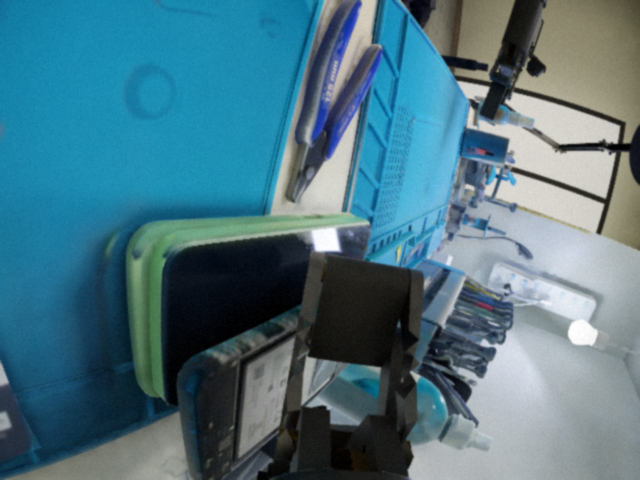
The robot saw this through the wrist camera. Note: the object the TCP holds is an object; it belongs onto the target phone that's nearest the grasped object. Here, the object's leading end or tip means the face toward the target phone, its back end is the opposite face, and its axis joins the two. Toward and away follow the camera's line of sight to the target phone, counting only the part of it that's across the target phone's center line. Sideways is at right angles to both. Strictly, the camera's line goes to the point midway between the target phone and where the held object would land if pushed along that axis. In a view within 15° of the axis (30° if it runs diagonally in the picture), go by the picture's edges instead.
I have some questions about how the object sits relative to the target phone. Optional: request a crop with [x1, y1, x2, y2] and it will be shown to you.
[70, 90, 460, 480]
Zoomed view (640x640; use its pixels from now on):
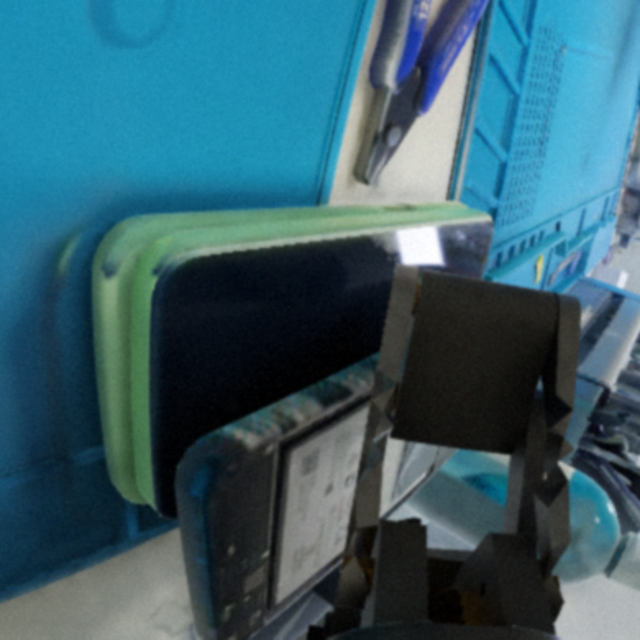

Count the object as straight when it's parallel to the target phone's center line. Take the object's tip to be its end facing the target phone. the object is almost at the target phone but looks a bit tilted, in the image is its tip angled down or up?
its tip is angled down.

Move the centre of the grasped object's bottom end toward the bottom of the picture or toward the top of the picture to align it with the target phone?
Up

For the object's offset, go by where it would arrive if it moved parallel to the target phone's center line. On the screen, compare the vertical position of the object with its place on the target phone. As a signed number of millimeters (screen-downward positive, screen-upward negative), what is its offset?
+26.2 mm

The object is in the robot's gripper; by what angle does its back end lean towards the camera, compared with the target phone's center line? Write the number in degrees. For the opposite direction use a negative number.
-1

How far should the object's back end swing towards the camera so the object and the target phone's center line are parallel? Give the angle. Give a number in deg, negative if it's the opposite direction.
1

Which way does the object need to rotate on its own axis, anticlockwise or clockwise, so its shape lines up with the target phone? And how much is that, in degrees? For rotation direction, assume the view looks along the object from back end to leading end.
Clockwise, 1°

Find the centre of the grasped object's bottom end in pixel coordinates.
(385, 432)

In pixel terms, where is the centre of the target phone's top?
(374, 337)

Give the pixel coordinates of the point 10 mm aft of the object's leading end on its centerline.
(410, 445)

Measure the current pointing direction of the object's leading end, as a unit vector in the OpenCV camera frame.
[-0.84, -0.28, 0.45]

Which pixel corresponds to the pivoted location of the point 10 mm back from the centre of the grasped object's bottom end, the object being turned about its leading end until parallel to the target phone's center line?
(409, 446)

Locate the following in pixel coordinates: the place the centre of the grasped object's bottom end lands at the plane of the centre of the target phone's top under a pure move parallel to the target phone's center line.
(351, 413)
